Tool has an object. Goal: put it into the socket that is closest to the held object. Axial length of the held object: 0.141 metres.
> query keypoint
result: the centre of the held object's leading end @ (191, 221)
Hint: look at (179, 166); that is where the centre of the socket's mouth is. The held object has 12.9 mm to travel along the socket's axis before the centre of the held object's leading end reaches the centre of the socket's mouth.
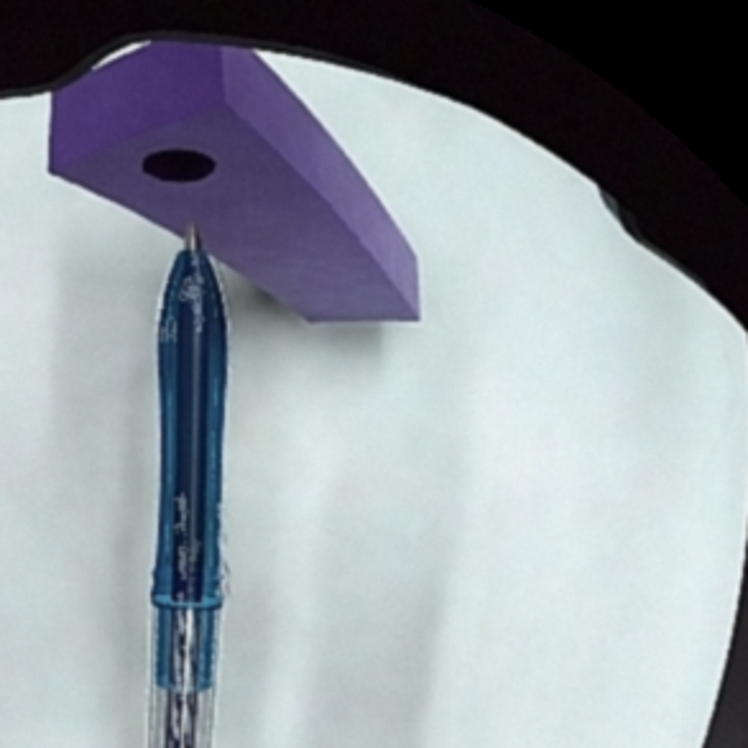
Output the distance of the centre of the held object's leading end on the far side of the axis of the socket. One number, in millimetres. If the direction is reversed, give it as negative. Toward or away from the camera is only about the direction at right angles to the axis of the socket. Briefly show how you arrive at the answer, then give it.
Leading end at (191, 221), socket at (179, 166)
Gap along the axis ≈ 12.9 mm
Pushed straight in, it lands at (190, 152)
Its miss has a component of 14.9 px nearer to the camera
Scale that way ≈ 3.34 px/mm
Offset = 14.9 / 3.34 = 4.5 mm
Answer: -4.5
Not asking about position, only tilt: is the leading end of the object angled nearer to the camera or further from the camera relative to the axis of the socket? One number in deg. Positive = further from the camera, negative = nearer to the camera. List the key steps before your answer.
If it were straight, the object would be seen about 62° from end-on
It's seen about 63° from end-on
Its rear end leans 63 - 62 = 1° further from the camera, so its leading end points nearer to the camera
Answer: -1
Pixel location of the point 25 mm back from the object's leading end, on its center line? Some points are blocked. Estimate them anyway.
(192, 384)
